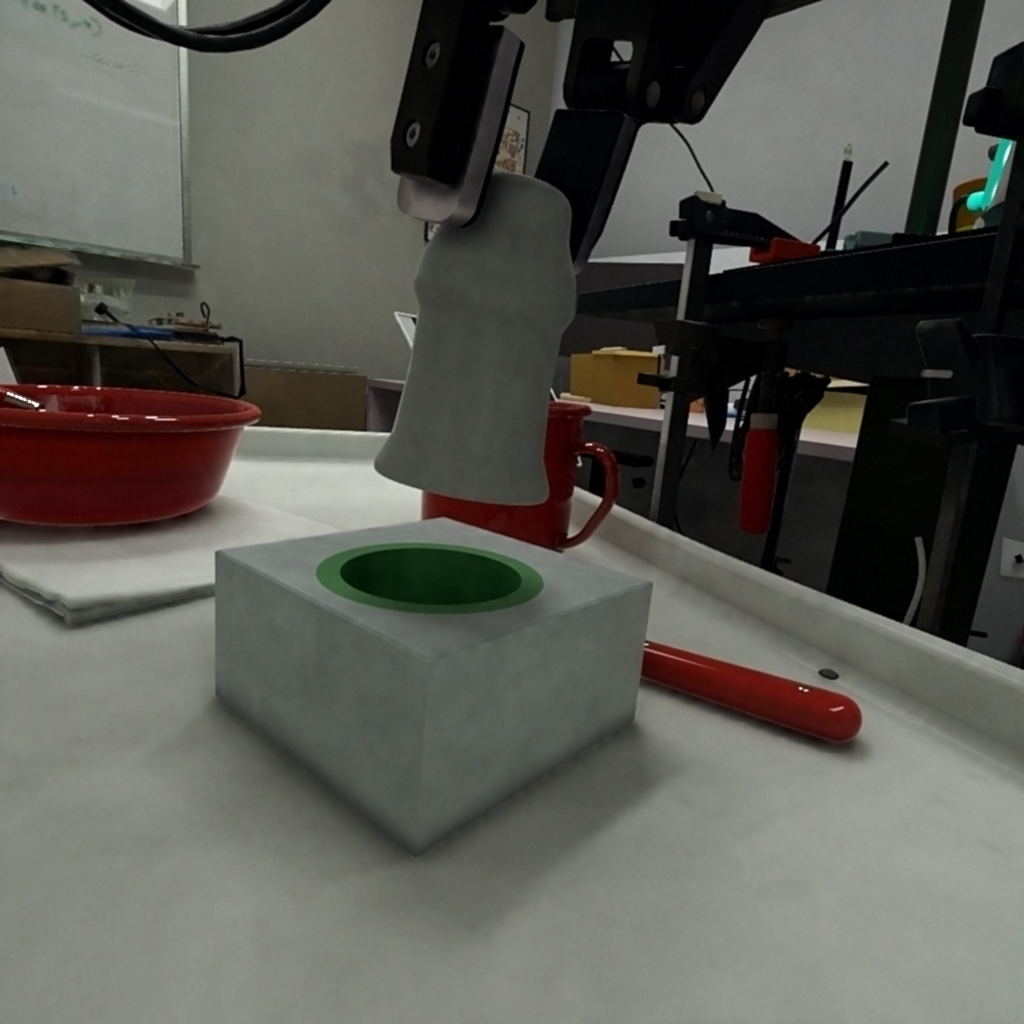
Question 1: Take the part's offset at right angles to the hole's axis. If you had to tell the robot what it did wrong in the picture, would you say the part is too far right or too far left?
I'd say it's too far right.

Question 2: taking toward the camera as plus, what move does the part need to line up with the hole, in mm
-3 mm

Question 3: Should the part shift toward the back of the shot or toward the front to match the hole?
Toward the back

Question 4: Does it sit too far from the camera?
No.

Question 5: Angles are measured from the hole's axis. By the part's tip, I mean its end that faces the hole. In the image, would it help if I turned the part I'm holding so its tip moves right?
Yes

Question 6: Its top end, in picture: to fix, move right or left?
left
